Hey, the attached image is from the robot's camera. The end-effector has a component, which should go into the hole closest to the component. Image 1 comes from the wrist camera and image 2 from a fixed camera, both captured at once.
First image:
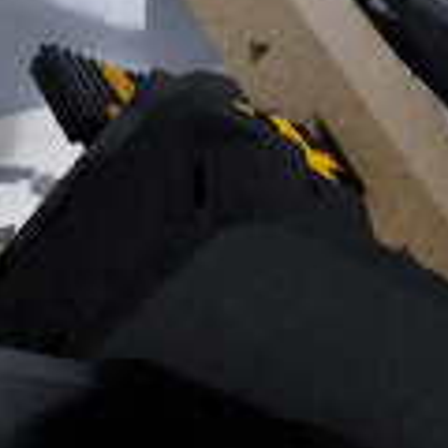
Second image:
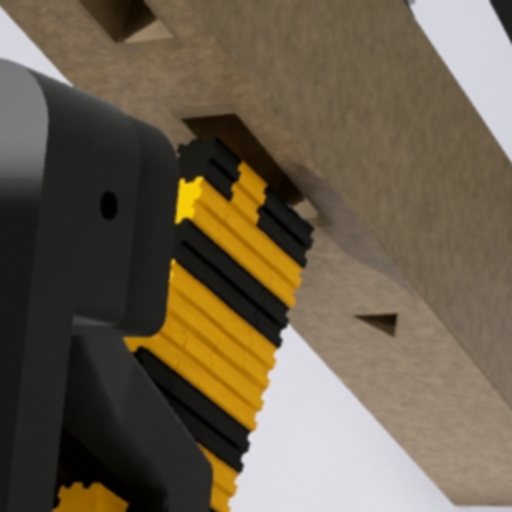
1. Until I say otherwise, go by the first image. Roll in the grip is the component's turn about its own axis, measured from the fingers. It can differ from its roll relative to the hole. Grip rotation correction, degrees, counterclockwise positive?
-10°
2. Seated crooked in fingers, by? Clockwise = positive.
-10°
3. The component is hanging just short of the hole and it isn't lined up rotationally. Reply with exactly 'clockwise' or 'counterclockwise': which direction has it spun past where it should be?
counterclockwise
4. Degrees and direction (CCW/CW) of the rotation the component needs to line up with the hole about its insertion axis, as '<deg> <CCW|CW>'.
7 CW
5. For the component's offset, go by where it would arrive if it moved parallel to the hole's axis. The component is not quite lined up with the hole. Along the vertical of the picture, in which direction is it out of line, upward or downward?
Downward
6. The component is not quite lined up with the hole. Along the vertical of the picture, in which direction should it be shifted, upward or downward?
Upward
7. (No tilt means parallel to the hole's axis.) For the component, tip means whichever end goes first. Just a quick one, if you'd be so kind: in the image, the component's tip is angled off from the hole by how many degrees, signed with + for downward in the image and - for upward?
+3°
